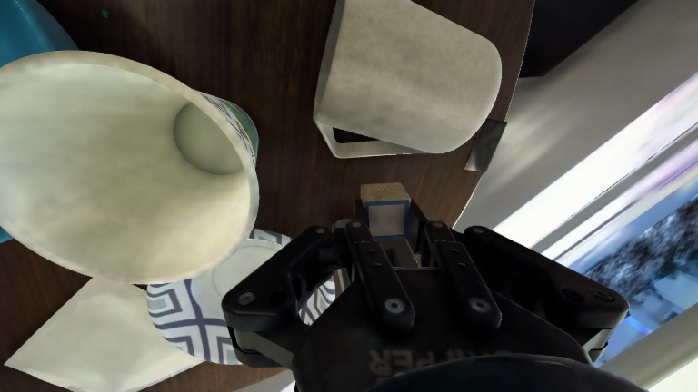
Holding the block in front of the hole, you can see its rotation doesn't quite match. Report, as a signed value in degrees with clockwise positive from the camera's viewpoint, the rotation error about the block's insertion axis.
+9 degrees
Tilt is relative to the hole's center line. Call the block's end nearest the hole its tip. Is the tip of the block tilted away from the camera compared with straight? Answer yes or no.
no
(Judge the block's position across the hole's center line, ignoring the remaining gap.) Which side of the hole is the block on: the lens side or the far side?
the far side
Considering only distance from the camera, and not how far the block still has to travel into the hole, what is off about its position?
It is too far from the camera
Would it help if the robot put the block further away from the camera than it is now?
No
